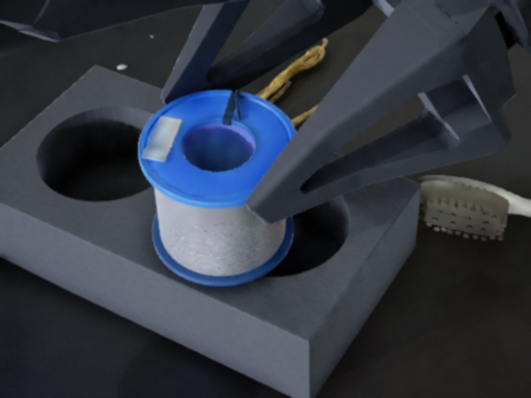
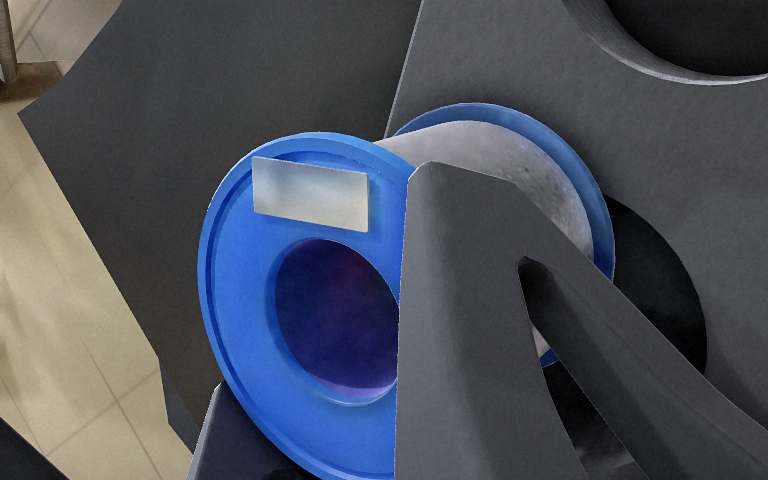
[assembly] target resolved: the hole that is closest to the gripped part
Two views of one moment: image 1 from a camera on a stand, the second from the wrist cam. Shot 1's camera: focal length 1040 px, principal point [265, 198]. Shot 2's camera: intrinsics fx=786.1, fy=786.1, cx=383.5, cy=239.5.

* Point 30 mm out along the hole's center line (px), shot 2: [470, 398]
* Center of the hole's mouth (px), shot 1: [274, 219]
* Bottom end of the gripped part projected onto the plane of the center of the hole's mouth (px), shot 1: [223, 236]
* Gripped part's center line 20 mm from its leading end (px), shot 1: [220, 190]

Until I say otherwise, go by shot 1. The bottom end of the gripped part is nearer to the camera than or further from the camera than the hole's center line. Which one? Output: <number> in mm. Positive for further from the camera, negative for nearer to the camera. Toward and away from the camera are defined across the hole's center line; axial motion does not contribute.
-6.6
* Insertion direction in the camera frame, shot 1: [0.03, 0.71, 0.70]
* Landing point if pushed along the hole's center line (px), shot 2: [486, 237]
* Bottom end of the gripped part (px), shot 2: [479, 241]
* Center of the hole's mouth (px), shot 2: [544, 330]
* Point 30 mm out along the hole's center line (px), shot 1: [271, 154]

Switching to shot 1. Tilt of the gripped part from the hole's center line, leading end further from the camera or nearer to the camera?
Further
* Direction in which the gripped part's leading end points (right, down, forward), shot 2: [0.56, -0.26, 0.79]
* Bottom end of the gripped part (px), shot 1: [223, 230]
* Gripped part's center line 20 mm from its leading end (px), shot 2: [417, 275]
